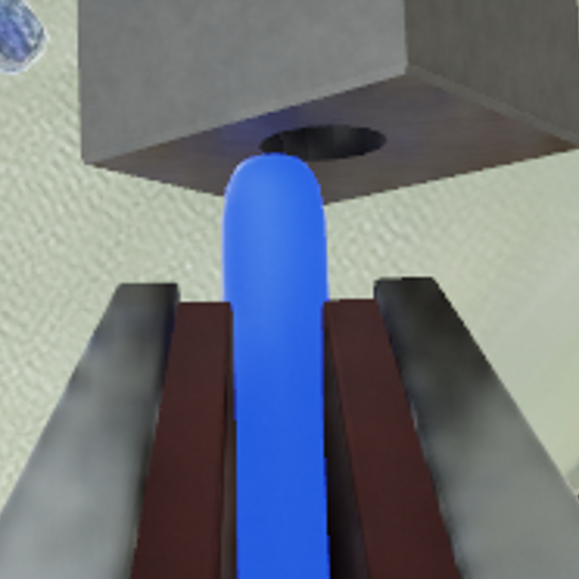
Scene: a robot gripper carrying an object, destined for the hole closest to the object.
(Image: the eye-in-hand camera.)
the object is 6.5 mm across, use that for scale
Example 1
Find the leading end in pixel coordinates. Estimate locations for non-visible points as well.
(272, 166)

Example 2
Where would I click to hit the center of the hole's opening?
(323, 144)

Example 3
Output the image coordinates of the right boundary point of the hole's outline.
(387, 140)

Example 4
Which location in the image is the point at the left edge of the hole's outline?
(258, 147)

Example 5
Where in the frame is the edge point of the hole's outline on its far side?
(322, 161)

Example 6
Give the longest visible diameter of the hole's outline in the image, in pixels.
127 px

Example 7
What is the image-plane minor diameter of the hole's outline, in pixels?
35 px

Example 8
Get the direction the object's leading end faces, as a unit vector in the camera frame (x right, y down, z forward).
[-0.03, -0.92, 0.40]

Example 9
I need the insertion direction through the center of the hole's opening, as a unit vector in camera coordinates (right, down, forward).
[-0.04, -0.99, 0.14]

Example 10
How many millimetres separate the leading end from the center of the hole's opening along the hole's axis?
2.3 mm

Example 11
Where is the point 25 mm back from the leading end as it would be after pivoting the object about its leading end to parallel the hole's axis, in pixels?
(289, 565)

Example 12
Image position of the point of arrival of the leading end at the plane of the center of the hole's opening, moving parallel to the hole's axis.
(270, 131)

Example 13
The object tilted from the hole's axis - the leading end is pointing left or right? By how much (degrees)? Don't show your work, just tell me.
Right, 1°

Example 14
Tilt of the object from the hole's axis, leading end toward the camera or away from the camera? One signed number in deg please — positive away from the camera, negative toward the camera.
+15

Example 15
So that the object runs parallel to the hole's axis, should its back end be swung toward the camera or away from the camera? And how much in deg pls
Away, 15°

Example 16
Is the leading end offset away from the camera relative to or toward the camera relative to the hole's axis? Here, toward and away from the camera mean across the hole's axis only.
Toward

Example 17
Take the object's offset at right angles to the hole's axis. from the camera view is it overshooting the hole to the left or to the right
to the left

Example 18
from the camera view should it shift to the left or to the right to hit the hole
to the right
